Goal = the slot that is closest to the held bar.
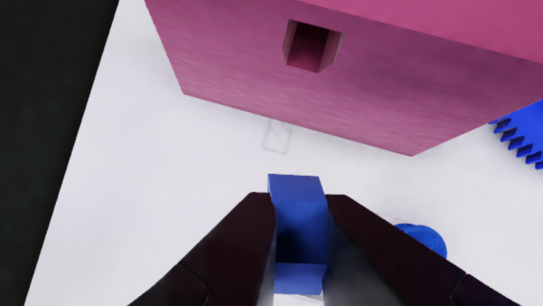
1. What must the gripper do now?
Tilt the held bar's rear end 15 degrees to the left, pivoting on its leading end. Move the held bar 3 mm to the left and 3 mm nearer to the camera. Then guide it straight in.

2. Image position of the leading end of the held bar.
(293, 173)

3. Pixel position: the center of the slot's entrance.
(309, 50)

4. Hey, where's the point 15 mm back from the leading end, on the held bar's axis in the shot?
(293, 257)

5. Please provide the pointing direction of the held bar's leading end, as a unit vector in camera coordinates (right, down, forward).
[0.02, -0.98, 0.19]

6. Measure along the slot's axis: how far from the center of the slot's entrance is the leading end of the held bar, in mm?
22 mm

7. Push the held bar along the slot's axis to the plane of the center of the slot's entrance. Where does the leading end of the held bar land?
(324, 58)

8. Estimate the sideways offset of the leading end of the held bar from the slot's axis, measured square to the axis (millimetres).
4
